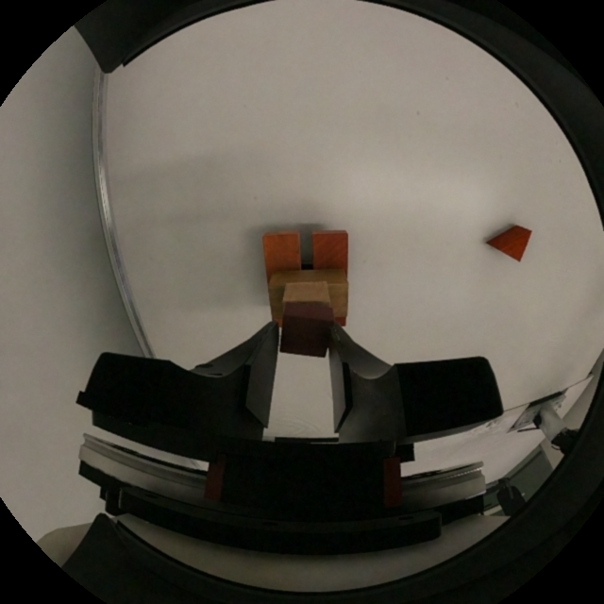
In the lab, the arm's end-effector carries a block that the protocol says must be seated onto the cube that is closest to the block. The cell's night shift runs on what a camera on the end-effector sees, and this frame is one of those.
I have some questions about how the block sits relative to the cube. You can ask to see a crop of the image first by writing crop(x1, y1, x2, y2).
crop(280, 270, 380, 370)
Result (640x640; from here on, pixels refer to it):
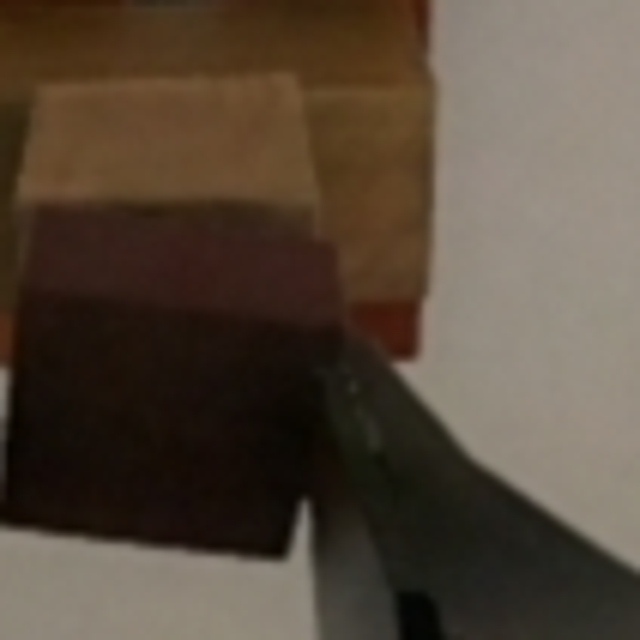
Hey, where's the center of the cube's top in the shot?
(172, 329)
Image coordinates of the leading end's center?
(166, 342)
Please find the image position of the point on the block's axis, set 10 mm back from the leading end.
(163, 405)
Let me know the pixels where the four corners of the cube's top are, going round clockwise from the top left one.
(11, 205), (319, 194), (318, 442), (38, 450)
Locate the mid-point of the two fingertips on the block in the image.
(157, 315)
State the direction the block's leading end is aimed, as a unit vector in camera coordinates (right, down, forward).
[0.04, -0.52, 0.85]
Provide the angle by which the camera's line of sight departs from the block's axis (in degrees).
36.3
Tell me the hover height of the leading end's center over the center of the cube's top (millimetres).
2.4
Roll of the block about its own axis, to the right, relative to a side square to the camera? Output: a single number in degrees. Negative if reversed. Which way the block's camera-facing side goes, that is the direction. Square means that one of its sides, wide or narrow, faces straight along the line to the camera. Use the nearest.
6.0
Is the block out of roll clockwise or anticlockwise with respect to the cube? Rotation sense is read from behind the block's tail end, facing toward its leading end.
Clockwise
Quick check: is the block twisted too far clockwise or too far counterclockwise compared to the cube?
clockwise
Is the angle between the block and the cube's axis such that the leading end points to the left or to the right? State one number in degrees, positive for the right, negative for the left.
0.7
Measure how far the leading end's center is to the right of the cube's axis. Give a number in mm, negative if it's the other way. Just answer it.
-0.6
